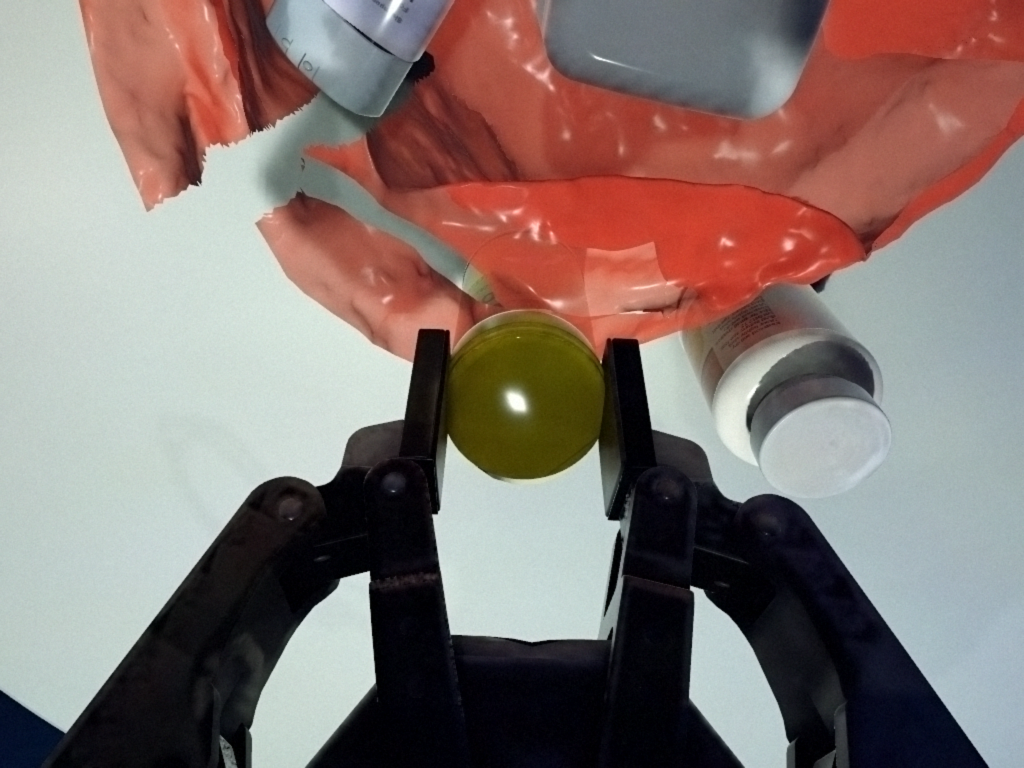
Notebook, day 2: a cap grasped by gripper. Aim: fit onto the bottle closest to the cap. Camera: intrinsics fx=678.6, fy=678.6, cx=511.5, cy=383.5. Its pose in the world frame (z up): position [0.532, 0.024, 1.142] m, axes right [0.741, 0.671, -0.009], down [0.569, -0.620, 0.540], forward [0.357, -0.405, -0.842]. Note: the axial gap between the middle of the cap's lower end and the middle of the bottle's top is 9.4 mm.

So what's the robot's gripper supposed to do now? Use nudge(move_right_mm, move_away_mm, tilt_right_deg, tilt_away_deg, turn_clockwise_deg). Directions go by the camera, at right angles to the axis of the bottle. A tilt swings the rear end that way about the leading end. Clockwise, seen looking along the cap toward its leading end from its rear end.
nudge(0.4, 24.0, -1, 8, 0)
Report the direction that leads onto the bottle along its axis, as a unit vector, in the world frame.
[0.00, 0.00, -1.00]
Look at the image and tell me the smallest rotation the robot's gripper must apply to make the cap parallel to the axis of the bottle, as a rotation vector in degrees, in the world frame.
[7, 4, 0]
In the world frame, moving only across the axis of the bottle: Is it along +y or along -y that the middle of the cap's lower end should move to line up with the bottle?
-y
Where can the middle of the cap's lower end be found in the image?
(523, 383)
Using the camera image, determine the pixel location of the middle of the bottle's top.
(525, 437)
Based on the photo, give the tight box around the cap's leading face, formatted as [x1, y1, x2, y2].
[445, 309, 600, 451]
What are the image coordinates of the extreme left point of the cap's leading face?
(445, 385)
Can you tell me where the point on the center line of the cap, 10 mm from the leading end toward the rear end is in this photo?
(524, 401)
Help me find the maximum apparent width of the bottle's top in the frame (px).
126
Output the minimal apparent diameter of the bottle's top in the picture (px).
101
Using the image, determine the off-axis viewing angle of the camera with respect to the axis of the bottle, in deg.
37.2
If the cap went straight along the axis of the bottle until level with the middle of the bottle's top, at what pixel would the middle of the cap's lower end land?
(523, 364)
